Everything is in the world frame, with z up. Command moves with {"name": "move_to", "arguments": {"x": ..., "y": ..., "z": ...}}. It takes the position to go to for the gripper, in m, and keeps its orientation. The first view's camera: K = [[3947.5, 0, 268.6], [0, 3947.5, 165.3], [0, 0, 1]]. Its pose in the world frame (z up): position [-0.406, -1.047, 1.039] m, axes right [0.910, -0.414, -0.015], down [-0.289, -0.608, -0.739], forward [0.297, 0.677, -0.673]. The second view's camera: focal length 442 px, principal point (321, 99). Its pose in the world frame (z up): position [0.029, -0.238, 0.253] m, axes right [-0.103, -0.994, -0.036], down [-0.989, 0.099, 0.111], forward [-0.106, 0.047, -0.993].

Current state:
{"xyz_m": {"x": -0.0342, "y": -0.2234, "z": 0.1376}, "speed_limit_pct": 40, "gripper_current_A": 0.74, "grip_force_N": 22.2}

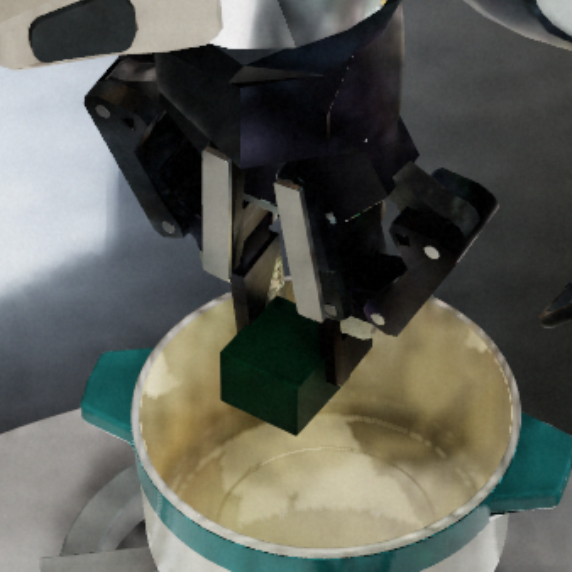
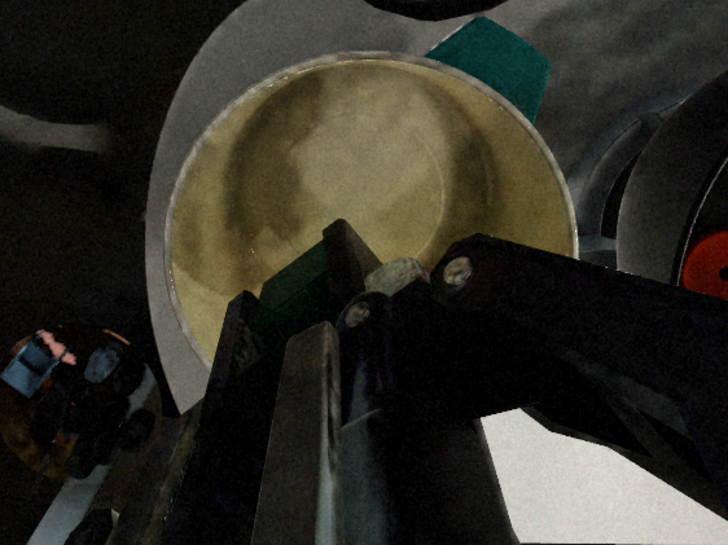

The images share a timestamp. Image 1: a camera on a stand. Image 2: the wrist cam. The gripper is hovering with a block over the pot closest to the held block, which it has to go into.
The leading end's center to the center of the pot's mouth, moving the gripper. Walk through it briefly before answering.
Now at {"x": -0.0342, "y": -0.2234, "z": 0.1376}
Move by {"x": 0.0093, "y": -0.0109, "z": -0.0024}
x: -0.0342 + 0.0093 = -0.0249
y: -0.2234 - 0.0109 = -0.2343
z: 0.1376 - 0.0024 = 0.1352
=> {"name": "move_to", "arguments": {"x": -0.0249, "y": -0.2343, "z": 0.1352}}
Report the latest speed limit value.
40%
